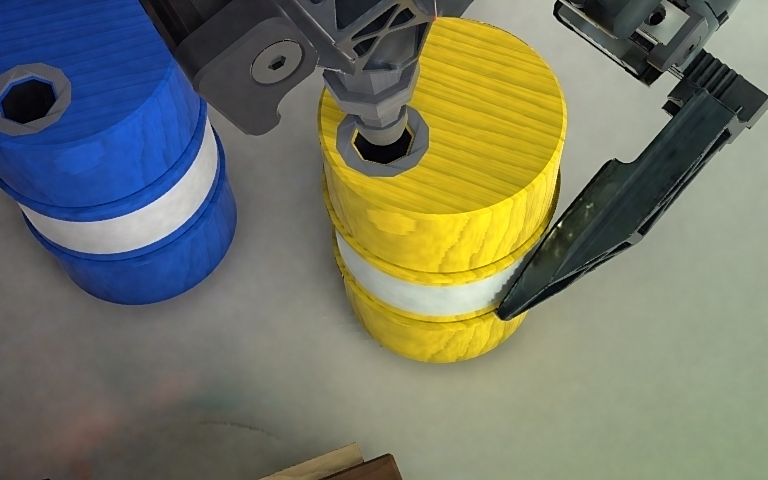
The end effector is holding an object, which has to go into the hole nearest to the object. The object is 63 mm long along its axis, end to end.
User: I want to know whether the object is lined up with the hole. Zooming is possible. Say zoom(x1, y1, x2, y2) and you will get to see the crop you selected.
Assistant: zoom(300, 50, 480, 230)
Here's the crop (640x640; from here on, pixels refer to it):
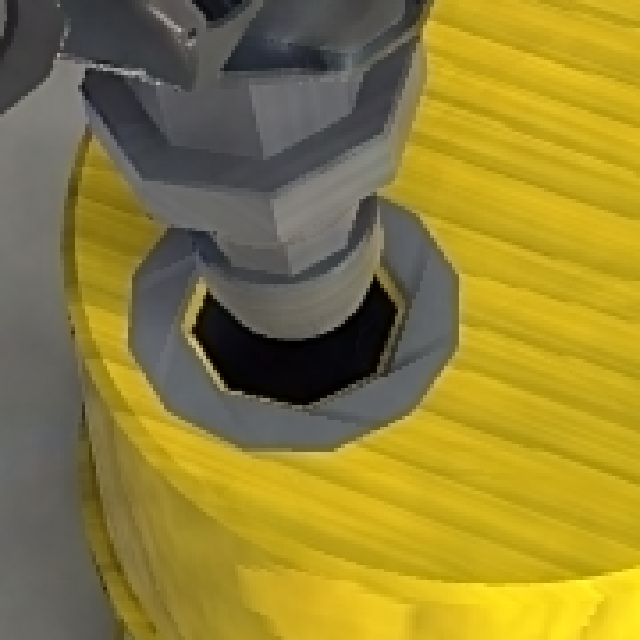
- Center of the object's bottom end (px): [296, 279]
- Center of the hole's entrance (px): [293, 312]
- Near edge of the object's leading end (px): [302, 346]
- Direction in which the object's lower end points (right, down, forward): [0.11, 0.45, 0.88]
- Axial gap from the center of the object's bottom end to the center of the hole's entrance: 6.3 mm
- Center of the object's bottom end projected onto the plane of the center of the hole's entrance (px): [300, 334]
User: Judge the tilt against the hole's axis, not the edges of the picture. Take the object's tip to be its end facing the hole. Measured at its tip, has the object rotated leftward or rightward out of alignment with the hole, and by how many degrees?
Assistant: Rightward, 4°
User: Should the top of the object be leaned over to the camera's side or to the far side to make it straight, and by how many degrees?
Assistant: To the far side, 2 degrees.
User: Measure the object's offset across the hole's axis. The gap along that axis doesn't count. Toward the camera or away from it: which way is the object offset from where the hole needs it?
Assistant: Toward
